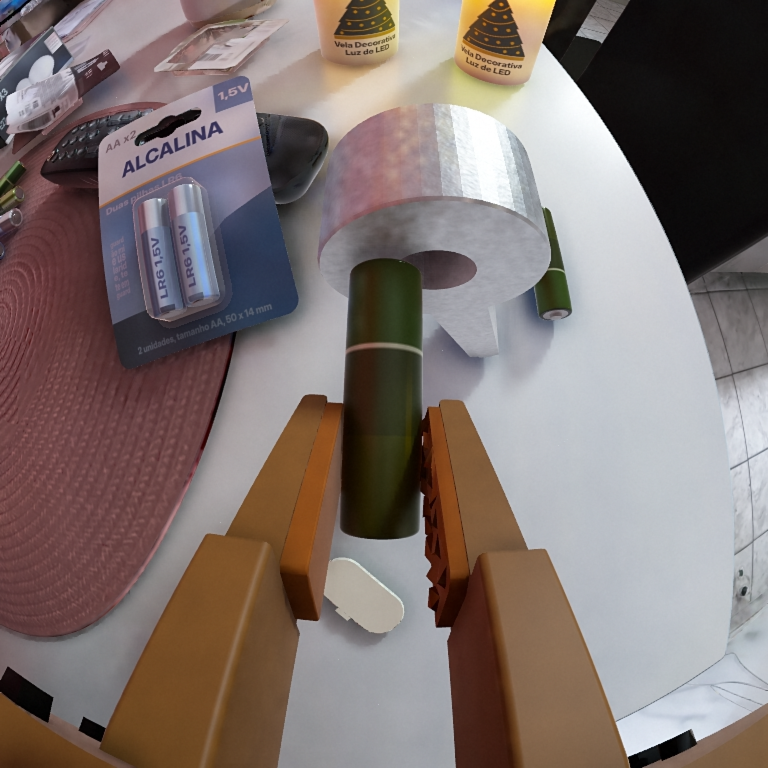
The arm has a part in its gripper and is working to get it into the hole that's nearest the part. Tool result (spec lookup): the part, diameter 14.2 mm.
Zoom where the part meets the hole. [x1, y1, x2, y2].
[190, 190, 590, 590]
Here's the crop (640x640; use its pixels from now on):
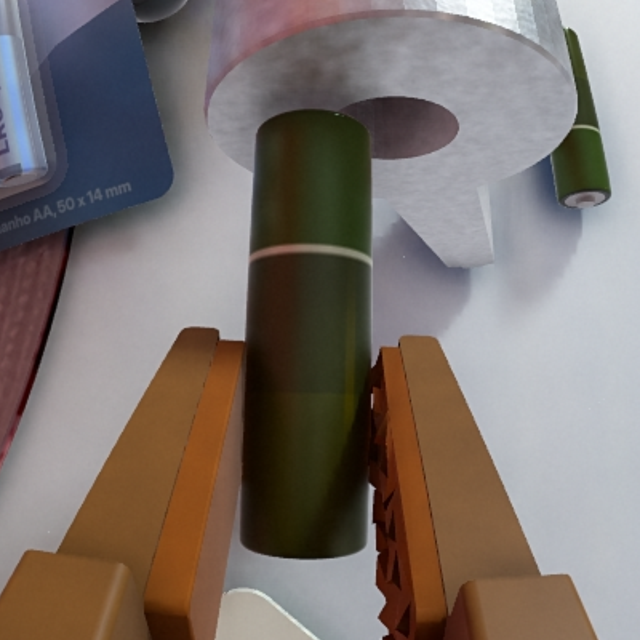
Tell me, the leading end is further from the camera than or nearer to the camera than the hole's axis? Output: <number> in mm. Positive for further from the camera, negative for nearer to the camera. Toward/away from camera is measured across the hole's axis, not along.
-3.6
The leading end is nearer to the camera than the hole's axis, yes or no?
yes
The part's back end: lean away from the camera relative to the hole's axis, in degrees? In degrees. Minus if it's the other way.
1
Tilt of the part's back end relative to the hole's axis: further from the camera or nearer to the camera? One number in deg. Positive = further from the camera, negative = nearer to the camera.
1
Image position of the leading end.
[313, 124]
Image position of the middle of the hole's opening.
[392, 130]
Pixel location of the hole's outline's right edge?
[458, 131]
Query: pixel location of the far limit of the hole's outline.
[389, 159]
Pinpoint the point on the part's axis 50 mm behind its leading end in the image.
[303, 547]
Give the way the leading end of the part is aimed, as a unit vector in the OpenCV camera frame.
[0.02, -0.98, 0.18]
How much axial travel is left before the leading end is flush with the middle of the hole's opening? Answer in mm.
0.8 mm
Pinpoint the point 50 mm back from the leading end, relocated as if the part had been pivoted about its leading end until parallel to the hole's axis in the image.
[309, 548]
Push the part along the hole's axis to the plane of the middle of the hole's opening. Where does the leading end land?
[313, 118]
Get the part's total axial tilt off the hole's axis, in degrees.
1°
